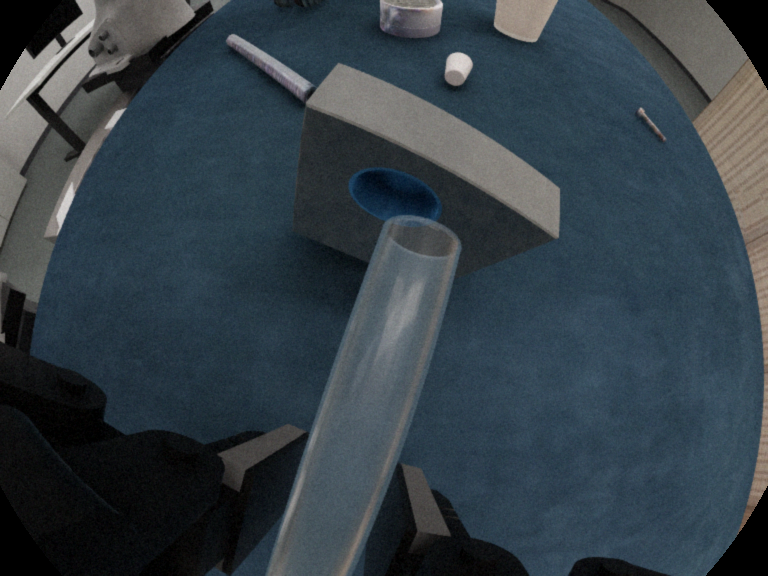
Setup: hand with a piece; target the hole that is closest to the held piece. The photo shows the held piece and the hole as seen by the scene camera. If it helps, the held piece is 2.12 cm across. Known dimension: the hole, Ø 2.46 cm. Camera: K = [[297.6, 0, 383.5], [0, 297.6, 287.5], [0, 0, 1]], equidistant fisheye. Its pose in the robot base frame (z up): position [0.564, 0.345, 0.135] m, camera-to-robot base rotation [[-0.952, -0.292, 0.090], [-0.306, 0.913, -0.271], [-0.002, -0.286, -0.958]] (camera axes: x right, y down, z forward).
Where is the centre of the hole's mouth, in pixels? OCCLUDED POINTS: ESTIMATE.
(394, 200)
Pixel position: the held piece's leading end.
(422, 237)
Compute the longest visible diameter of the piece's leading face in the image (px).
82 px
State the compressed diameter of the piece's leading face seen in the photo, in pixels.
38 px
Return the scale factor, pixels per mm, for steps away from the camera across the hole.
1.9
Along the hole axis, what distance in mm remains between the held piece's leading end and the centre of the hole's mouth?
8.8 mm
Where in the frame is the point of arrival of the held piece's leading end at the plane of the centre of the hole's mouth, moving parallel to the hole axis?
(430, 210)
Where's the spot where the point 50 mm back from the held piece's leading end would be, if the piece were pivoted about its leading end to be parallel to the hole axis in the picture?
(360, 431)
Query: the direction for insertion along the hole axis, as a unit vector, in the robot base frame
[0.00, -1.00, 0.00]
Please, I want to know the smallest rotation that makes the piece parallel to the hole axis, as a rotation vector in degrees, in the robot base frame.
[0, 0, 0]
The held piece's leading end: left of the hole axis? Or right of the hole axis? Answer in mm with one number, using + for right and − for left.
10.2
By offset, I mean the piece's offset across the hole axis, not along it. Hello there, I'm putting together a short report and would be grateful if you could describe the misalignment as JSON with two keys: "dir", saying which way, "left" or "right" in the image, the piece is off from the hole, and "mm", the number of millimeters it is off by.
{"dir": "right", "mm": 10.2}
